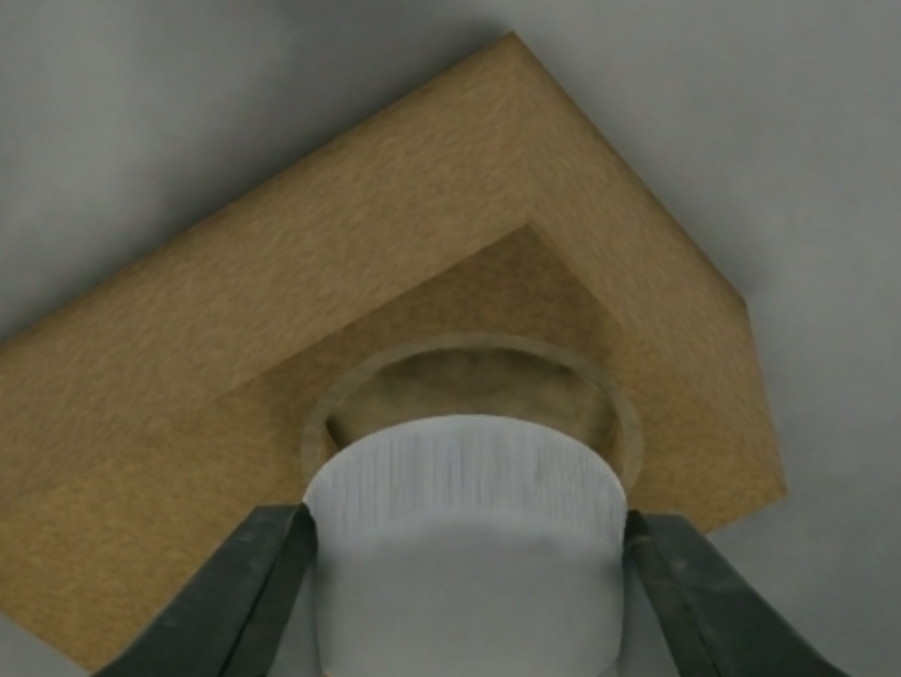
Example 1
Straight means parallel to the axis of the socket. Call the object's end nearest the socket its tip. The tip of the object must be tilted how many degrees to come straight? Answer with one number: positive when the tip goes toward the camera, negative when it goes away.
-4°

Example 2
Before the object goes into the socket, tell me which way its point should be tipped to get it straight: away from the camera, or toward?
Away

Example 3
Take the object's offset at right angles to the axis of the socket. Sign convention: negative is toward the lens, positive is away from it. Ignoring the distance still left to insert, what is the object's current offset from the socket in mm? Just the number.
-5.5

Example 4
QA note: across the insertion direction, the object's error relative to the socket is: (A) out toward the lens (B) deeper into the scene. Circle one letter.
A

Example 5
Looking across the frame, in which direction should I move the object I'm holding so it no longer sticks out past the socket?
To the right.

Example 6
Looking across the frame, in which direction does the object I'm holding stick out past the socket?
To the left.

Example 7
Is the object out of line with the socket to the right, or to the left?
left
